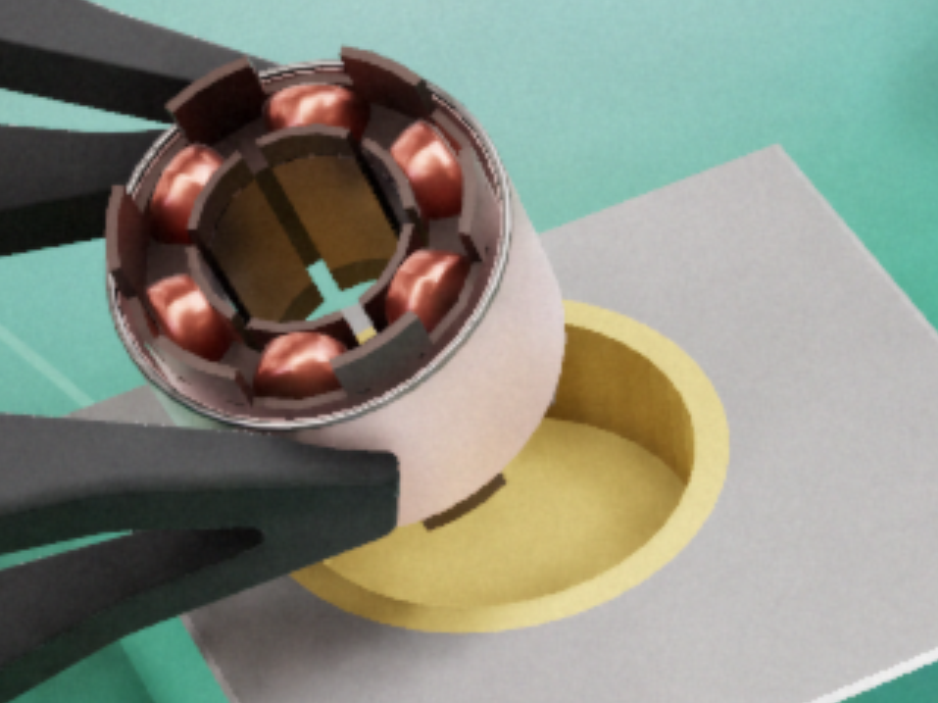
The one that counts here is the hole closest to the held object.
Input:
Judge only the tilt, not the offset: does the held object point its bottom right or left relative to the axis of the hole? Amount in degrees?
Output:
right, 10°
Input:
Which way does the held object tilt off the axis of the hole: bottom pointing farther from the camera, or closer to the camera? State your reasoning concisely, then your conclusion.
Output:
If it were straight, the held object would be seen about 48° from end-on
It's seen about 30° from end-on
Its upper end leans 48 - 30 = 18° closer to the camera, so its bottom points farther from the camera
So: farther
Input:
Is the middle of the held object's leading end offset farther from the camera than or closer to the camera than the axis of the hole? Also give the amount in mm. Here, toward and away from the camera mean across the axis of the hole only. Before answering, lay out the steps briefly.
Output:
Bottom at [386, 380], hole at [488, 457]
Gap along the axis ≈ 14.5 mm
Pushed straight in, it lands at [401, 471]
Its miss has a component of 0.1 px closer to the camera
Scale that way ≈ 5.89 px/mm
Offset = 0.1 / 5.89 = 0.0 mm
So: 0.0 mm
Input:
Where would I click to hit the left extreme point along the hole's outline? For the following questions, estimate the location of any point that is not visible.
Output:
[281, 490]
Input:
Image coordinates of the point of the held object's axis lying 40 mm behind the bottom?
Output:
[291, 213]
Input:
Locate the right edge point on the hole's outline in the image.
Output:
[693, 425]
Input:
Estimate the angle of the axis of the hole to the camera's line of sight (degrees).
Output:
47°
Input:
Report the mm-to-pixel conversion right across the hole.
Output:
8.6
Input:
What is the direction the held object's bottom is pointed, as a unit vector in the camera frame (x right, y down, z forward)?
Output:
[0.19, 0.43, 0.88]
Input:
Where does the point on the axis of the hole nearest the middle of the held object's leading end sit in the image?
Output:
[474, 366]
